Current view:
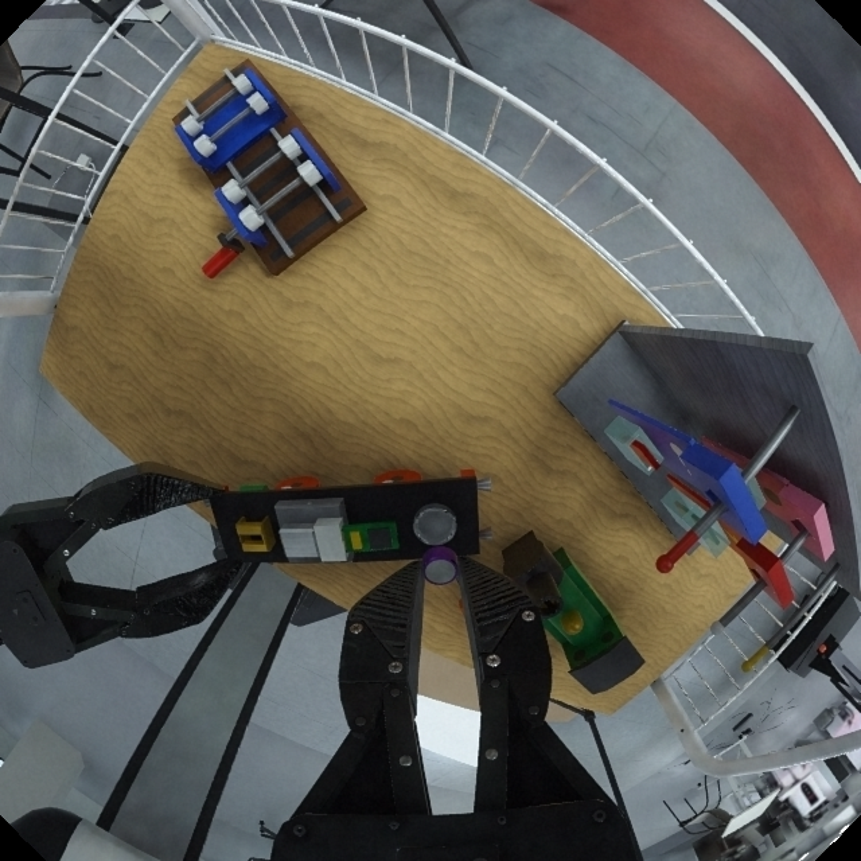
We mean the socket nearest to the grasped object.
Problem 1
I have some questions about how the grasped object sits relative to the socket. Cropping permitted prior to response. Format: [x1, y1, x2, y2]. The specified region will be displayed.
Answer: [350, 490, 490, 630]
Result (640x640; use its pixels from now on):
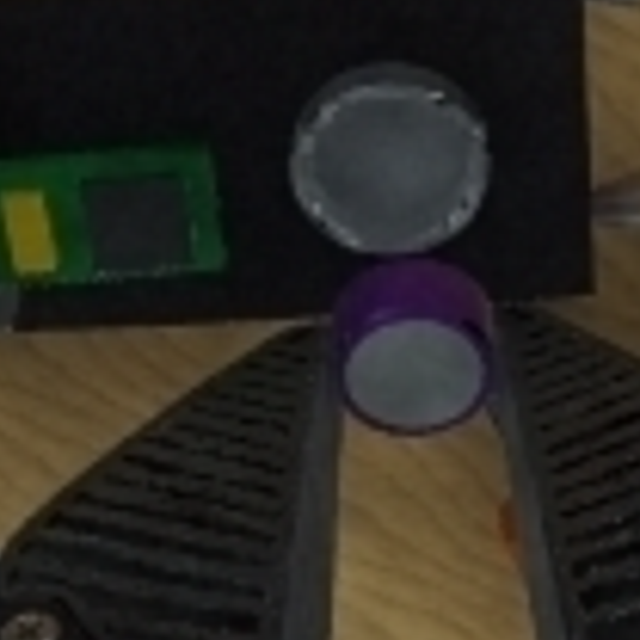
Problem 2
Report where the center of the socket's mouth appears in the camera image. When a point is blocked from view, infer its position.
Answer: [390, 172]
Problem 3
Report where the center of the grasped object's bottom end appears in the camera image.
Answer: [412, 322]
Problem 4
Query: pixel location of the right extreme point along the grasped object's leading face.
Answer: [492, 318]
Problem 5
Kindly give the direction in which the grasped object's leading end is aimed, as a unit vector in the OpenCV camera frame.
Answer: [-0.01, -0.29, 0.96]
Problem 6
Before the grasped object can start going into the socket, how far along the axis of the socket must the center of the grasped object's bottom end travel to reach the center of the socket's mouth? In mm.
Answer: 15.7 mm
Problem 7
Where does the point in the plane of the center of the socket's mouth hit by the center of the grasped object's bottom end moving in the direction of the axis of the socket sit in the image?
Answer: [408, 249]
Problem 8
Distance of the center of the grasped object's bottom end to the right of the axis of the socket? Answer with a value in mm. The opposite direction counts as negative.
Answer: 1.6
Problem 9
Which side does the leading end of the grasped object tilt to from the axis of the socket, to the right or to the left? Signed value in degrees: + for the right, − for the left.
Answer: 0
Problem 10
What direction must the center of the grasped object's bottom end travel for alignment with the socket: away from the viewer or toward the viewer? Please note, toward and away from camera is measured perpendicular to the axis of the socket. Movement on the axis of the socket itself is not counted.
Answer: toward
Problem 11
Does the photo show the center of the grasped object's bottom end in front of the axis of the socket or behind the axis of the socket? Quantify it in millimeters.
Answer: behind, 10.8 mm
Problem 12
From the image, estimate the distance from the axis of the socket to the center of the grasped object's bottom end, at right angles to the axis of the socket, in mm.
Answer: 10.9 mm
